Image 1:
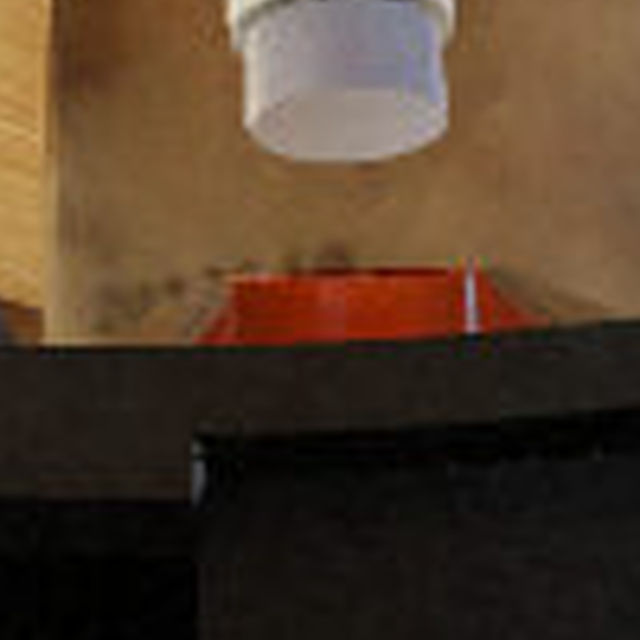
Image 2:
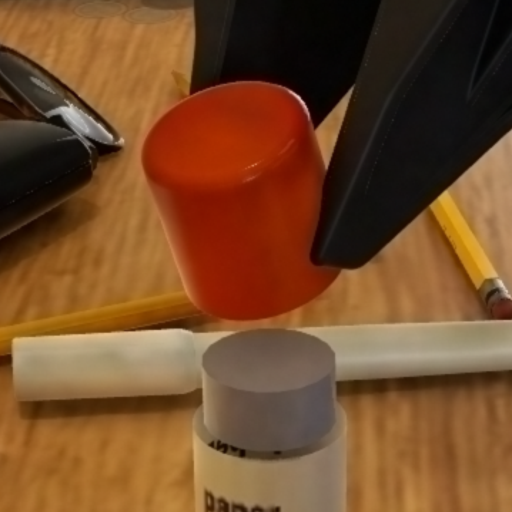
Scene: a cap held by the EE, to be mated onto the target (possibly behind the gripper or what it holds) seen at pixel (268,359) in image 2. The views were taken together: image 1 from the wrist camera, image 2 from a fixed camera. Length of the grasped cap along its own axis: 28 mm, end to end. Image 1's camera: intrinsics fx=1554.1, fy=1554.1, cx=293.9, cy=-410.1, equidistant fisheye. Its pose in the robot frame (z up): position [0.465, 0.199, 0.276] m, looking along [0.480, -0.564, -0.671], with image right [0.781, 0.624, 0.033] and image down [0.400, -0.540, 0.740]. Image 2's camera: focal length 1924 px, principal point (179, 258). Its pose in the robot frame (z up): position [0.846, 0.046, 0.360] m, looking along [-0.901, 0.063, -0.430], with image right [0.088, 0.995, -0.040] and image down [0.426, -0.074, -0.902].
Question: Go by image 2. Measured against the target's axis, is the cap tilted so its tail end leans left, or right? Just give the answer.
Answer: Left

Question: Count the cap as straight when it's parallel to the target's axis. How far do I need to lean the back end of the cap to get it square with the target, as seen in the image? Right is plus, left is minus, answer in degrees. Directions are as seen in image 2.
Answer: 13.6°

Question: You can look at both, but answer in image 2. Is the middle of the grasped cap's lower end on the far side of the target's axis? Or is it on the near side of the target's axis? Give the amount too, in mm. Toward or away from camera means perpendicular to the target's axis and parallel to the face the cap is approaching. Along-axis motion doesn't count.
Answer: 0.1 mm to the far side

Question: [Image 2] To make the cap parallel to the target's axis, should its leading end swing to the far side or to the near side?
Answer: Near side

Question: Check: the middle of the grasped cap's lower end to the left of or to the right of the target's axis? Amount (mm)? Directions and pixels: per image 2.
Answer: 0.0 mm
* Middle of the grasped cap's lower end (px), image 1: (355, 273)
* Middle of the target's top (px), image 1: (348, 127)
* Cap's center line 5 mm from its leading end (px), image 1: (357, 319)
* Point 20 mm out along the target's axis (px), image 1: (357, 299)
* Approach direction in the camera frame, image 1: [-0.03, -0.74, 0.67]
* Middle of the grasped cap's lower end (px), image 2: (265, 264)
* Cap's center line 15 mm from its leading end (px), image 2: (241, 191)
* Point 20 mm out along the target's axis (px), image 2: (265, 248)
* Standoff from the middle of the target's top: 17.1 mm
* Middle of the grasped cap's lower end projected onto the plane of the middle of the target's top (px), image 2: (268, 359)
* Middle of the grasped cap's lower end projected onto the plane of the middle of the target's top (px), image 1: (347, 127)
